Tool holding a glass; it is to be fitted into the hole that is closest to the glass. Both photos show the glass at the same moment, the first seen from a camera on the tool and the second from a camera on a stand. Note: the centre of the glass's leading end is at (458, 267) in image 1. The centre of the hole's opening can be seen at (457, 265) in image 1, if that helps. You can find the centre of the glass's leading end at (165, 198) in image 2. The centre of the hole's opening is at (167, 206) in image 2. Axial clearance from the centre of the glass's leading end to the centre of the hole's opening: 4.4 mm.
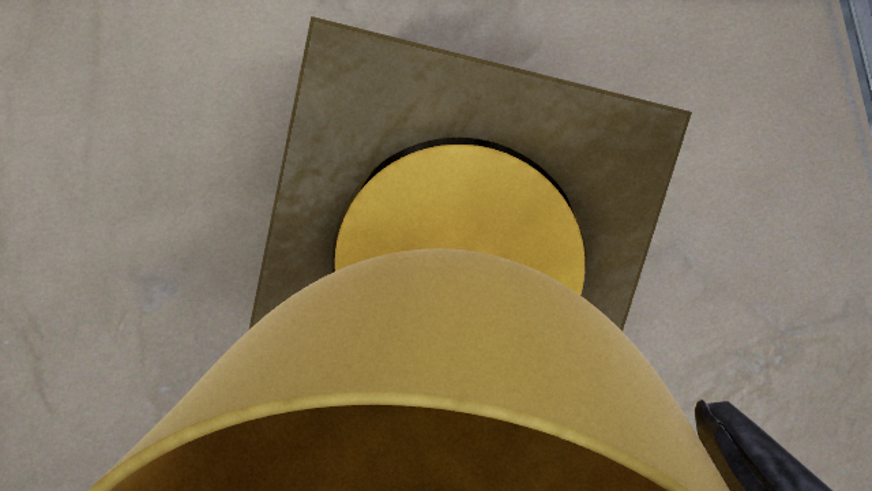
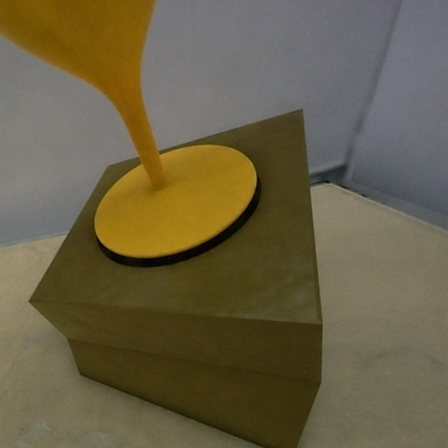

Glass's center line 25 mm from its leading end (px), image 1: (457, 294)

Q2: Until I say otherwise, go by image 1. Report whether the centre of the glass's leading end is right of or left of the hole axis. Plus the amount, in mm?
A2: 0.5 mm right

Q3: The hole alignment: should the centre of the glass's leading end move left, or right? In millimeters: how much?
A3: 0.5 mm left

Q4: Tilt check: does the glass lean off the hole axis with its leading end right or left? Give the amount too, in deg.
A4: 1° left
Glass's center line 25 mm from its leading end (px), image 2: (149, 154)
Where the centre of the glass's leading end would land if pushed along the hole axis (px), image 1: (459, 264)

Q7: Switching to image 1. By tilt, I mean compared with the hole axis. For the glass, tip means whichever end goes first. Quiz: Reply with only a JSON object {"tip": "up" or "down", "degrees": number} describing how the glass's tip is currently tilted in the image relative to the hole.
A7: {"tip": "up", "degrees": 3}

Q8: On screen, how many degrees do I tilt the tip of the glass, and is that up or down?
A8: 3°, down
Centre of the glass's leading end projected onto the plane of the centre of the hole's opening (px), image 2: (168, 205)
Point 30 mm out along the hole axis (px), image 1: (453, 291)

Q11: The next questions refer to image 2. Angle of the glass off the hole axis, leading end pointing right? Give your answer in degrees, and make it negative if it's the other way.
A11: -1
